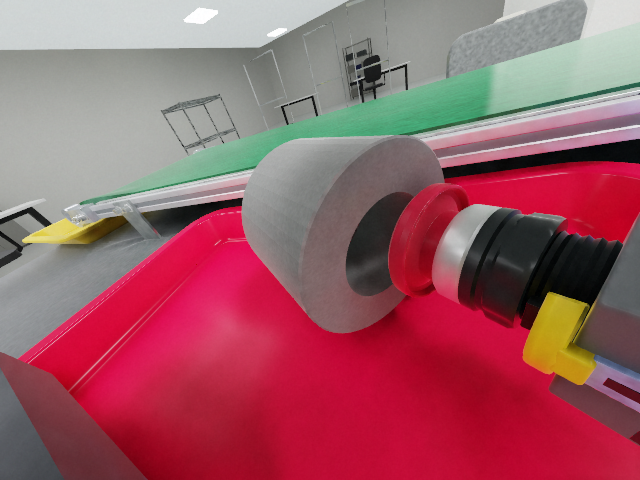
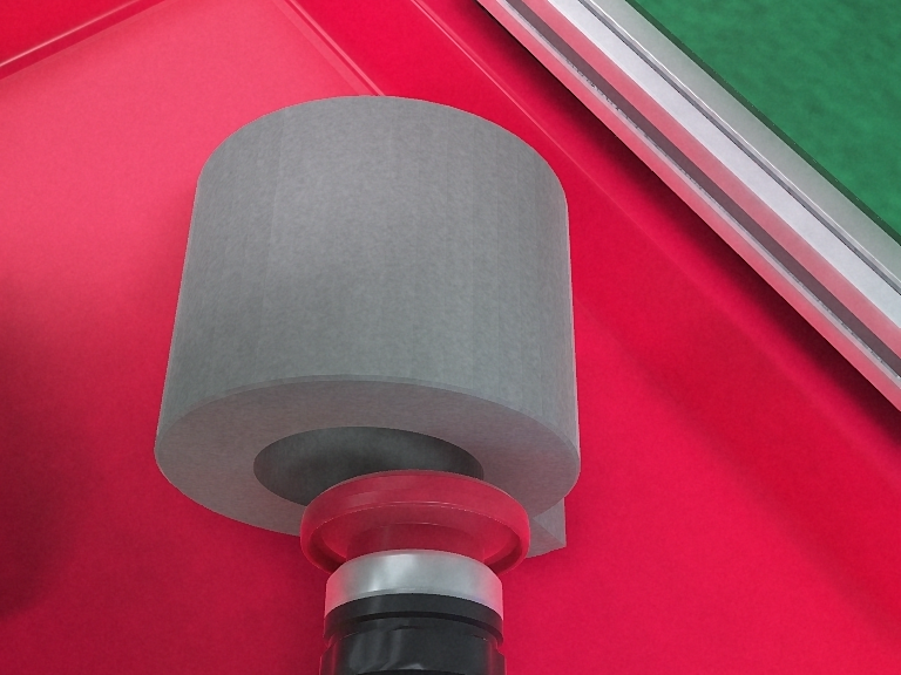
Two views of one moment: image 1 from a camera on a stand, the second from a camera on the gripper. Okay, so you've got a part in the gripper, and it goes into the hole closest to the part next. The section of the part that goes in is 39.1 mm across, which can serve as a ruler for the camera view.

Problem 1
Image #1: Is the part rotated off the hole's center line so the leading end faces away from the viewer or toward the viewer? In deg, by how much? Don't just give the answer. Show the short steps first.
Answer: If it were straight, the part would be seen about 63° from end-on
It's seen about 62° from end-on
Its back end leans 63 - 62 = 1° toward the viewer, so its leading end points away from the viewer
Answer: away, 1°
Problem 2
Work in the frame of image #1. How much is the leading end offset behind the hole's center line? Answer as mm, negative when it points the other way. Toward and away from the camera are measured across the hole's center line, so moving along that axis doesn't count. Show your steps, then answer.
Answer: Image #1: leading end at (417, 238), hole at (387, 247)
Image #2: leading end at (415, 507), hole at (369, 475)
Let g be the gap along the axis, d the offset away from image #1's camera, and s the offset downward in image #1
s ≈ -7.2 mm
In image #1 it looks 7.8 mm out along the axis: 0.85 g + 0.53 d + 0.03 s = 7.8
In image #2 it looks 8.4 mm across the axis (right is positive): 0.74 d - 0.67 s = 8.4
Solving: g = 6.4 mm, d = 4.8 mm
Answer: 4.8
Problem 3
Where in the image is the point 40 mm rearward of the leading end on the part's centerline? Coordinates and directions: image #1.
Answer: (591, 292)
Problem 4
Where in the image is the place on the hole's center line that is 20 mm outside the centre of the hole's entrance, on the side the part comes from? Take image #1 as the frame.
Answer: (441, 272)
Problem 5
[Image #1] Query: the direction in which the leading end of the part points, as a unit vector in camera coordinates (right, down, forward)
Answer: [-0.56, -0.29, 0.78]
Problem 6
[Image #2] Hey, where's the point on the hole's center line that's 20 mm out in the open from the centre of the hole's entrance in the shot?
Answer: (363, 585)
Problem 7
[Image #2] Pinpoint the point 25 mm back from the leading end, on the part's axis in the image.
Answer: (413, 649)
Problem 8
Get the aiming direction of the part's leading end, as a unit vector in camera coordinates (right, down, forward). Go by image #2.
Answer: [0.00, -0.84, 0.55]
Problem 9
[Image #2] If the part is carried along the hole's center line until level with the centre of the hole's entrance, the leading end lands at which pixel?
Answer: (417, 472)
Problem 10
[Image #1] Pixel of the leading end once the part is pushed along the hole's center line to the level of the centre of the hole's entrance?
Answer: (402, 232)
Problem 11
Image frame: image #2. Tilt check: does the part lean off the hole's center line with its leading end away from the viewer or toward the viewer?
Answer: away
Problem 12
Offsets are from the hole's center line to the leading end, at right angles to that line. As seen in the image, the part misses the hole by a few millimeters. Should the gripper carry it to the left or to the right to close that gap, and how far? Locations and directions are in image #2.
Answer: To the left, 8.5 mm
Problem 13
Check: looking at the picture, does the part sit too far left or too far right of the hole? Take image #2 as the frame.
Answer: Too far right
